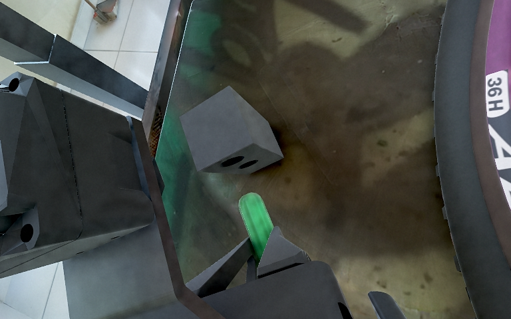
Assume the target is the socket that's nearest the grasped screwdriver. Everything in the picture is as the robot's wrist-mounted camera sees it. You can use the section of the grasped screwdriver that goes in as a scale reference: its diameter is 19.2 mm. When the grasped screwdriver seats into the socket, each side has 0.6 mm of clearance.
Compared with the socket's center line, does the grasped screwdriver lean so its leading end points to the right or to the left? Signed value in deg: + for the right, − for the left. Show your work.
Leading end at (246, 193)
30 mm back along its center line: (261, 231)
If it were straight, that would be at (261, 231)
The difference has a component of 0.4 px to the right
At about 1.34 px/mm, that's 0.4 / 1.34 = 0.3 mm
Its tail end leans asin(0.3 / 30) = 1° that way, so its leading end points to the left
Answer: -1
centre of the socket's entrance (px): (232, 161)
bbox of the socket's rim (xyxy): [219, 155, 244, 167]
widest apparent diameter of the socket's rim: 27 px
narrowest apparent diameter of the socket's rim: 7 px
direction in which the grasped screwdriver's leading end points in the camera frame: [-0.38, -0.89, 0.25]
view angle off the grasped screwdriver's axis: 84 degrees
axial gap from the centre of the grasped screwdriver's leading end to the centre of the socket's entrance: 27.2 mm
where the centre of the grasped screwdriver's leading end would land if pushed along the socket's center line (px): (234, 162)
